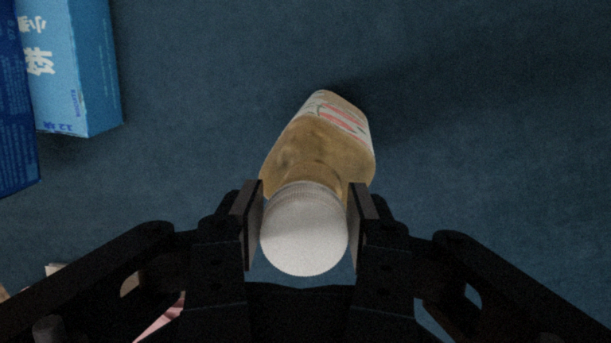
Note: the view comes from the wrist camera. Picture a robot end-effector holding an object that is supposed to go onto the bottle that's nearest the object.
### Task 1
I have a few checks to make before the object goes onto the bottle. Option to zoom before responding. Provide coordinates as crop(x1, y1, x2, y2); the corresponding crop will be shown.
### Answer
crop(250, 150, 380, 280)
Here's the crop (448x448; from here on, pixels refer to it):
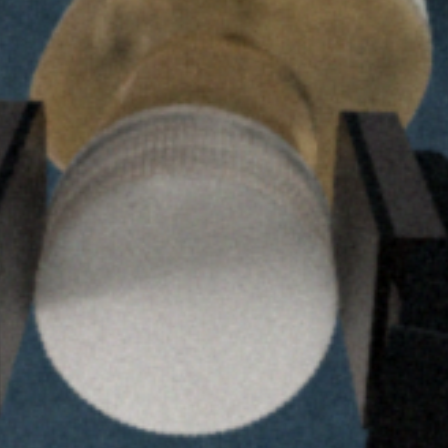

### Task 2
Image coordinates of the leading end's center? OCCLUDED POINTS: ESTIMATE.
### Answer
(188, 238)

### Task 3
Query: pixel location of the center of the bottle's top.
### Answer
(195, 193)

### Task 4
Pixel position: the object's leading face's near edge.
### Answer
(224, 107)

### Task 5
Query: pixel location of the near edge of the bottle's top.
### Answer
(224, 86)

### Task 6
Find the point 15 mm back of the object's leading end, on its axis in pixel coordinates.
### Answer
(186, 294)

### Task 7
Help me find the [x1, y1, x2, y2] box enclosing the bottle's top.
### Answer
[80, 84, 311, 297]

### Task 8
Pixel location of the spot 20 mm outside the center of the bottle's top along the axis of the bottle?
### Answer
(176, 260)

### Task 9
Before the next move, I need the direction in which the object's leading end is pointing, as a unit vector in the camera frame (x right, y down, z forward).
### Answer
[0.02, -0.33, 0.95]

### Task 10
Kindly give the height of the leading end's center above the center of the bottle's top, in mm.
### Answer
7.5 mm

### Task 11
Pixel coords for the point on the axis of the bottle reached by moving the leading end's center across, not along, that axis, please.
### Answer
(188, 216)

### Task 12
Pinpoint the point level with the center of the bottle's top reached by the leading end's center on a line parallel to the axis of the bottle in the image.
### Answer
(194, 214)

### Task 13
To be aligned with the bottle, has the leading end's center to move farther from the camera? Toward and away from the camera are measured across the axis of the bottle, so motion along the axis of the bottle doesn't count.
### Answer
no

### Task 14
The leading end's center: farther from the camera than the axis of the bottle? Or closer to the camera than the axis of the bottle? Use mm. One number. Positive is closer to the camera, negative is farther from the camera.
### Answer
-3.1

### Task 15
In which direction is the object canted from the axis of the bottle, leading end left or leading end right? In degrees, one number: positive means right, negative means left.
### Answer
-6

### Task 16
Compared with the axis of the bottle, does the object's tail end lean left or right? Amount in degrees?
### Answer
right, 6°
